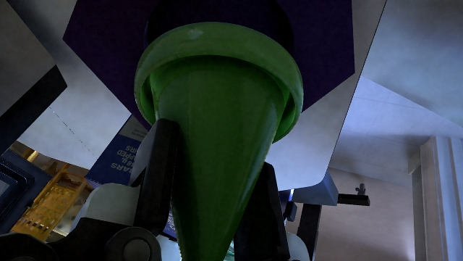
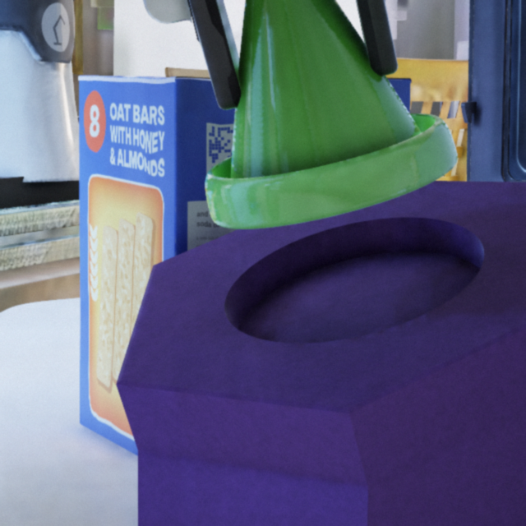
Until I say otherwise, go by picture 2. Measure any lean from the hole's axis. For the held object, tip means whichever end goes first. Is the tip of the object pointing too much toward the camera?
Yes
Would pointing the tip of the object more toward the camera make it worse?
Yes
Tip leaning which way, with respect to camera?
Toward the camera.
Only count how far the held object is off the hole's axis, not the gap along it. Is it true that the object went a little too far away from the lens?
No
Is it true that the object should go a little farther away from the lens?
Yes
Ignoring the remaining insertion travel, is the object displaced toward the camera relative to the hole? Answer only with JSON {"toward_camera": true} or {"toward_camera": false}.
{"toward_camera": true}
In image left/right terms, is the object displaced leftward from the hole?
No
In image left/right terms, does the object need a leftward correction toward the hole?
Yes
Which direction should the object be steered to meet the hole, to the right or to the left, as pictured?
It should be steered to the left.
